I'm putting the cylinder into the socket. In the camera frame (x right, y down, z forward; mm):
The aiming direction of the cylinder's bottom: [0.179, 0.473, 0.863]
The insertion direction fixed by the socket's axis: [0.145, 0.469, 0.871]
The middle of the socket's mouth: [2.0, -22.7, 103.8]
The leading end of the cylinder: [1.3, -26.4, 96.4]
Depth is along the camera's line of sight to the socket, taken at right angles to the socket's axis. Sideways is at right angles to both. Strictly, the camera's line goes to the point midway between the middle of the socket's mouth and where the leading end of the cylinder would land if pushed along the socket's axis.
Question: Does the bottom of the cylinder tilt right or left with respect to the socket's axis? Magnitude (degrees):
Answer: Right, 2°
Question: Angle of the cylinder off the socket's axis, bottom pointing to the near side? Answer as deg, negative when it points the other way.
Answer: 1
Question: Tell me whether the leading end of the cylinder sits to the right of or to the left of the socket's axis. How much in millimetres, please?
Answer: Right, 0.5 mm
